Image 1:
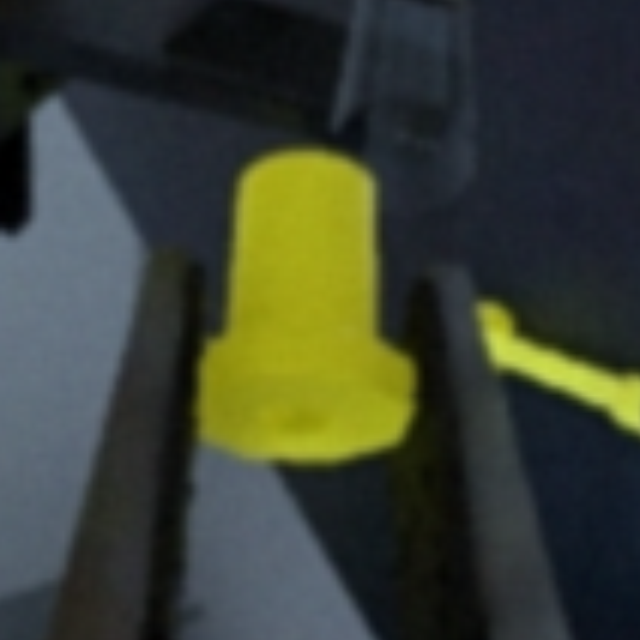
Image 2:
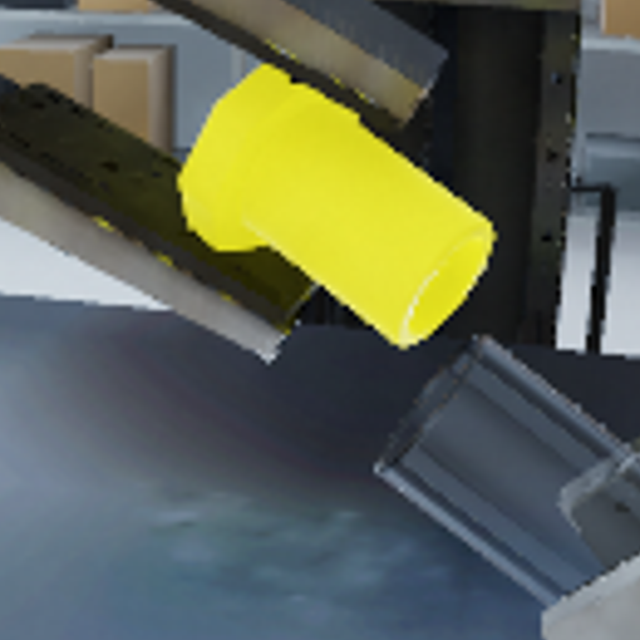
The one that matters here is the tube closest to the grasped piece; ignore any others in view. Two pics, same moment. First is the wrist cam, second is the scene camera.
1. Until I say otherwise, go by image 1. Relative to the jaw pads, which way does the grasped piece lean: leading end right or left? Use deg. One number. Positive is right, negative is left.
0
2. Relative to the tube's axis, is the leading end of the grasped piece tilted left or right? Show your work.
Leading end at (307, 187)
20 mm back along its center line: (301, 345)
If it were straight, that would be at (285, 302)
The difference has a component of 19.8 px right
At about 9.39 px/mm, that's 19.8 / 9.39 = 2.1 mm
Its back end leans asin(2.1 / 20) = 6° that way, so its leading end points left
So: left
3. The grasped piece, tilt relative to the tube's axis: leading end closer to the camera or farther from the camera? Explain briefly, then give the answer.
Leading end at (307, 187)
20 mm back along its center line: (301, 345)
If it were straight, that would be at (285, 302)
The difference has a component of 50.1 px farther from the camera
At about 7.01 px/mm, that's 50.1 / 7.01 = 7.1 mm
Its back end leans asin(7.1 / 20) = 21° that way, so its leading end points closer to the camera
So: closer
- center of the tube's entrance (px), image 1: (403, 163)
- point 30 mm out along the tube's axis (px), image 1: (390, 336)
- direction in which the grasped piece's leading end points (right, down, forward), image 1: [0.00, -0.77, 0.64]
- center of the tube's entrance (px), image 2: (427, 401)
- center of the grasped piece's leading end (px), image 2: (447, 287)
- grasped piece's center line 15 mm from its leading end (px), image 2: (343, 206)
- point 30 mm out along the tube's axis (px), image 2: (205, 232)
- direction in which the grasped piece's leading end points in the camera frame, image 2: [0.65, 0.58, -0.49]
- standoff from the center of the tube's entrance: 6.0 mm
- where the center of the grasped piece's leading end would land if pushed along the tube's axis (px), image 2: (492, 321)
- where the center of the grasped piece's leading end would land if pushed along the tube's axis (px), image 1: (312, 158)
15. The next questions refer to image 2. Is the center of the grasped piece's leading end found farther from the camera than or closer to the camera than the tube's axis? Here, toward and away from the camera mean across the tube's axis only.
closer
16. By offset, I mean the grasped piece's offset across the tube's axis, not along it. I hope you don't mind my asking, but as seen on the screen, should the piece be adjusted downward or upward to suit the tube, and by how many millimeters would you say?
Downward, 10.9 mm
